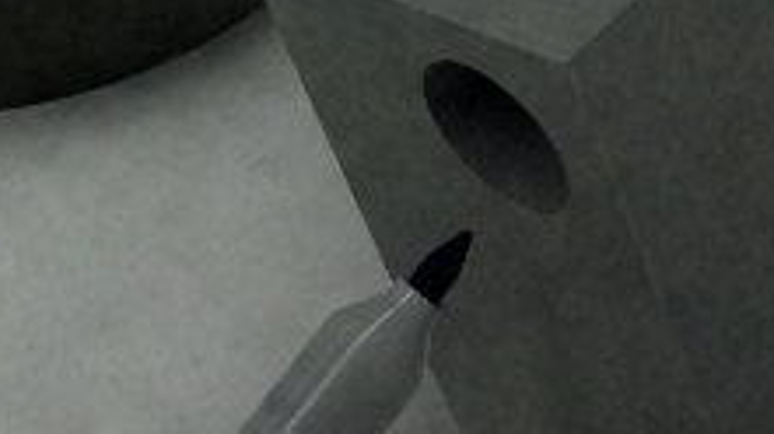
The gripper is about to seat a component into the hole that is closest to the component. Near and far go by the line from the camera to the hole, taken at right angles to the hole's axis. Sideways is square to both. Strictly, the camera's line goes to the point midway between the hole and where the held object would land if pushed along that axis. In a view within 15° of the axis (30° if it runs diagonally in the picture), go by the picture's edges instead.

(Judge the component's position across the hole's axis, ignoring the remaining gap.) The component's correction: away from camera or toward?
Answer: Toward the camera.
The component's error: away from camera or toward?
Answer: Away from the camera.
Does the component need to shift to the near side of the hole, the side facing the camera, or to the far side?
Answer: near
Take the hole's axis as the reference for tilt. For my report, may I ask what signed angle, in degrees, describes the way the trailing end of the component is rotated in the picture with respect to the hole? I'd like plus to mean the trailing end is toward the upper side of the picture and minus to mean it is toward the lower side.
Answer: -7.8°
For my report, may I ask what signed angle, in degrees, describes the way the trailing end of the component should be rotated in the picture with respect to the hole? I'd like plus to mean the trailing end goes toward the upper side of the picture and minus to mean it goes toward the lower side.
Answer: +7.8°
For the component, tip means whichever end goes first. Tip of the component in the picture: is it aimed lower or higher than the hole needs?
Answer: higher
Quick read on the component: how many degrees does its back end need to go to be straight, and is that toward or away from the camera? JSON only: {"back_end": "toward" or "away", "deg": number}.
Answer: {"back_end": "toward", "deg": 31.9}
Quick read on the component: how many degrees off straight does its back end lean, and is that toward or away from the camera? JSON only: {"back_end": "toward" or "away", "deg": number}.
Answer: {"back_end": "away", "deg": 31.9}
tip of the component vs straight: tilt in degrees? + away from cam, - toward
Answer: -31.9°
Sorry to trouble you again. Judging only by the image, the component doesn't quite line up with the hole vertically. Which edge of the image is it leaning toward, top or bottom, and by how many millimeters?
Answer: Bottom, 4.4 mm
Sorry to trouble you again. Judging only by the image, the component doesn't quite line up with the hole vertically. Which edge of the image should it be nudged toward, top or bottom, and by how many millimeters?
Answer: Top, 4.4 mm
